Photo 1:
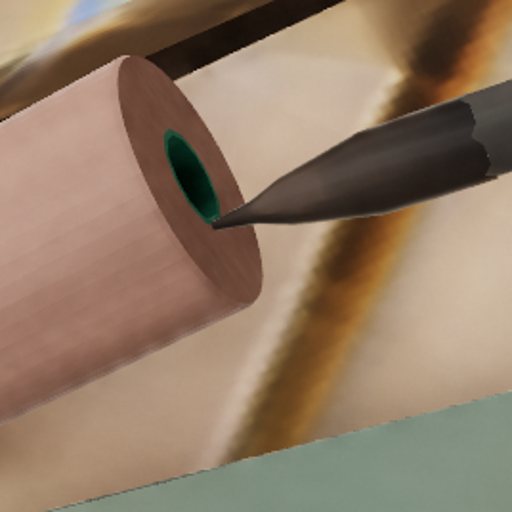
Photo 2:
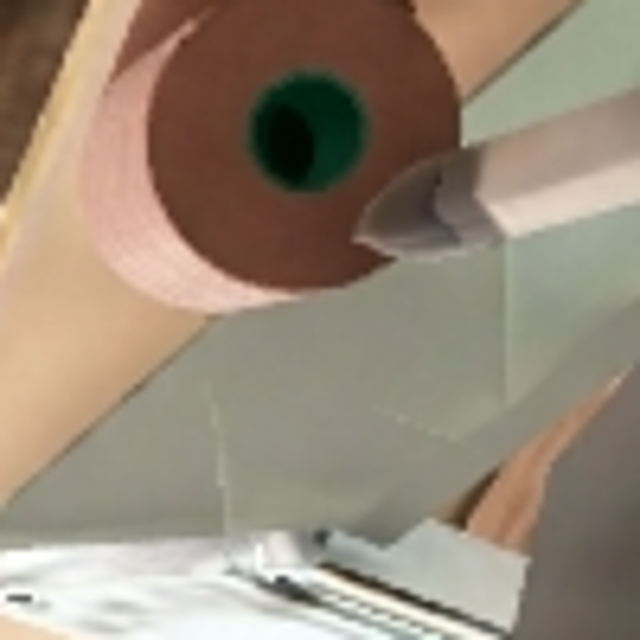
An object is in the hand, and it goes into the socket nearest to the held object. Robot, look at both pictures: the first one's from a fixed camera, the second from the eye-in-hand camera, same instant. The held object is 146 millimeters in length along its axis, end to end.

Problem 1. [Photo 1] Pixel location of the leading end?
[212, 226]
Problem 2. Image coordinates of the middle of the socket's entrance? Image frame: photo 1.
[192, 177]
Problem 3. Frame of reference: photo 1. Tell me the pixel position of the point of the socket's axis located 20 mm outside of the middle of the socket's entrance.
[380, 81]
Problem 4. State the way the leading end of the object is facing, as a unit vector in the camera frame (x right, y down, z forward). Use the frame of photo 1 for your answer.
[-0.91, 0.32, 0.25]
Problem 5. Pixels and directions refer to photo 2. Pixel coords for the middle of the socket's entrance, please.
[308, 131]
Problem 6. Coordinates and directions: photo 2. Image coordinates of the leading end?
[352, 235]
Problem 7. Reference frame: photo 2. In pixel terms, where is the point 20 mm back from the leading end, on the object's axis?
[455, 202]
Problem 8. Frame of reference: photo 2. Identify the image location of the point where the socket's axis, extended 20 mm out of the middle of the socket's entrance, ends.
[368, 104]
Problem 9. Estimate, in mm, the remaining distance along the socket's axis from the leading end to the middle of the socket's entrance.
2.1 mm
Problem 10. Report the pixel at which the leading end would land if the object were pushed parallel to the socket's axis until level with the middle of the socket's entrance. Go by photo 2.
[346, 236]
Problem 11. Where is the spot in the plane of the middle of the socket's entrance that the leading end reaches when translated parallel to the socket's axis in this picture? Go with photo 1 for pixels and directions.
[192, 236]
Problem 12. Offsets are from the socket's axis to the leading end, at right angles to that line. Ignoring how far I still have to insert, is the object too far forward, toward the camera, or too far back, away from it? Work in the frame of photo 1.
It's too far forward.
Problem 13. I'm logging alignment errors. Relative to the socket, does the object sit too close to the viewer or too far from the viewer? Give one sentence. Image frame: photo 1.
It sits too close to the viewer.
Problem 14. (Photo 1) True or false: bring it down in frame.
False
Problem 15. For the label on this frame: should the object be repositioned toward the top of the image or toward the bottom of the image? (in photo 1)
Top
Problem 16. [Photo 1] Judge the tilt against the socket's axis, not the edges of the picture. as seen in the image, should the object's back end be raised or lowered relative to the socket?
it should be raised.
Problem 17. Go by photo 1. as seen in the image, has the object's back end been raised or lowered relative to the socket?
it's been lowered.
